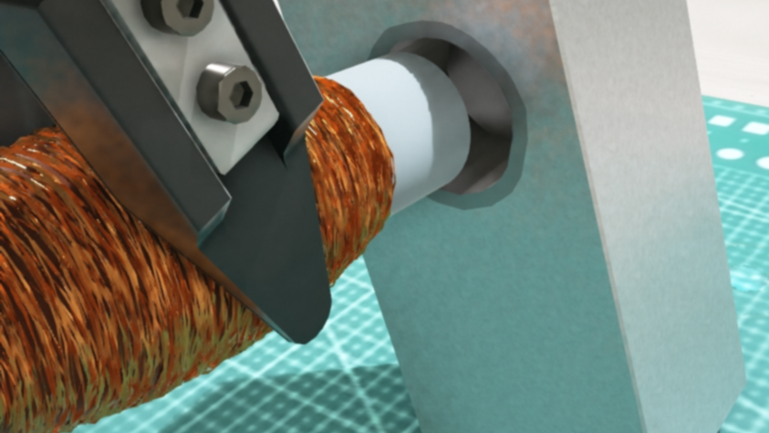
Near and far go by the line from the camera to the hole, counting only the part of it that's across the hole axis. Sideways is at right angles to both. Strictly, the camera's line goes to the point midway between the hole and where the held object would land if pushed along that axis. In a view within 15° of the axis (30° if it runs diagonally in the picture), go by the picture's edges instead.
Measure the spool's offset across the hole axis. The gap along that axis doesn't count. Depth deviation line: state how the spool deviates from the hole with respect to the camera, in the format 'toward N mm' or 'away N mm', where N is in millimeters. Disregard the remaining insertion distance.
away 2.6 mm
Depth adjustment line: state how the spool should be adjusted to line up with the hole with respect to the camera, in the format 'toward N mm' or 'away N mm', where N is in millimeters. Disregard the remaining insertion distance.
toward 2.6 mm
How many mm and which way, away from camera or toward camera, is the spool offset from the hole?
2.6 mm away from the camera.
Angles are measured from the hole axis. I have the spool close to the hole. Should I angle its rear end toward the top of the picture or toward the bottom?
Bottom
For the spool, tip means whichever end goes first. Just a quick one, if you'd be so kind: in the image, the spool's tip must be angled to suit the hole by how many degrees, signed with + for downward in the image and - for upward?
-5°
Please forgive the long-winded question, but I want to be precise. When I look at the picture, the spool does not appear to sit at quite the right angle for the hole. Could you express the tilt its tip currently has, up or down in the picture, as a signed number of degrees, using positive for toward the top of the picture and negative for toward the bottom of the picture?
-5°
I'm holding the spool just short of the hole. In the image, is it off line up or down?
up
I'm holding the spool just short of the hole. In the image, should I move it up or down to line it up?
down
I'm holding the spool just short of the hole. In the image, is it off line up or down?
up
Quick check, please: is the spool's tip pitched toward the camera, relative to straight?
No
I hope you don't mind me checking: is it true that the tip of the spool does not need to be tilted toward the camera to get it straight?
No
